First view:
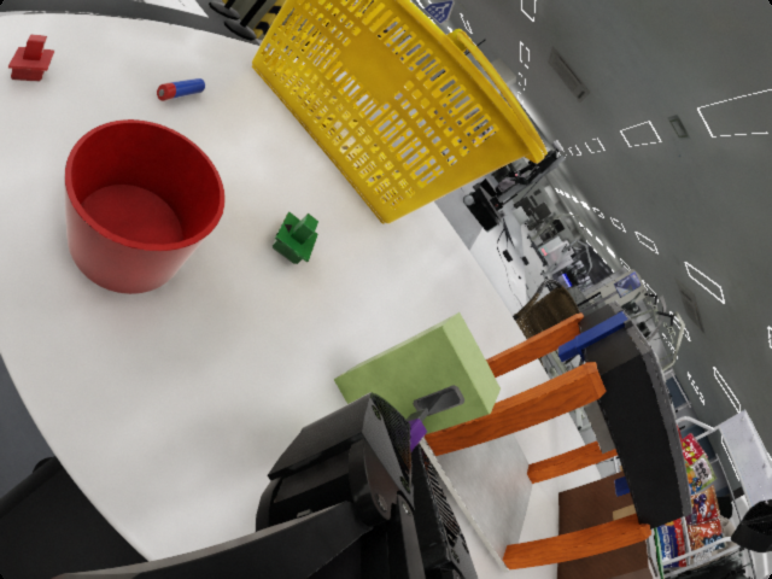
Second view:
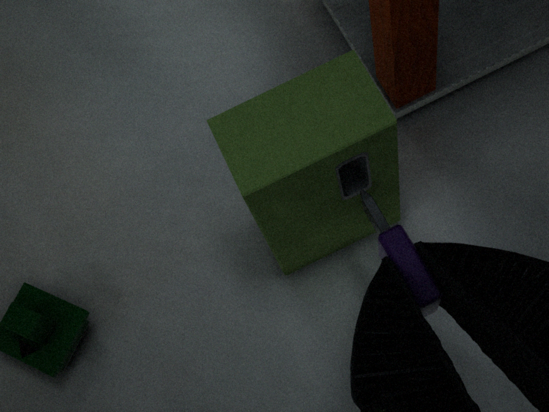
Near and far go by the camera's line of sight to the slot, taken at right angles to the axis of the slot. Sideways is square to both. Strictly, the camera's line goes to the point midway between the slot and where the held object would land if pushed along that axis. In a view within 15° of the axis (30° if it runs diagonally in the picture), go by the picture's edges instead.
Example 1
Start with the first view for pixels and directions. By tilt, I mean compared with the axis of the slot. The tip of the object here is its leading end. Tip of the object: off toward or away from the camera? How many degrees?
Toward, 5.0°

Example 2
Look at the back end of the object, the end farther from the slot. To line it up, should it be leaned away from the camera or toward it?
Toward it

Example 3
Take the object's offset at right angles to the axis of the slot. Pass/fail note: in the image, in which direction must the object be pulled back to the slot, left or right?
Right

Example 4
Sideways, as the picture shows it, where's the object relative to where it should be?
Too far left

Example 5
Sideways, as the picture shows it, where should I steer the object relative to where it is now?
Further right

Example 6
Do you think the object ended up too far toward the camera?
No

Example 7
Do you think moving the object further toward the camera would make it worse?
No

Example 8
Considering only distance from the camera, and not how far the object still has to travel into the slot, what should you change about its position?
Move it closer to the camera
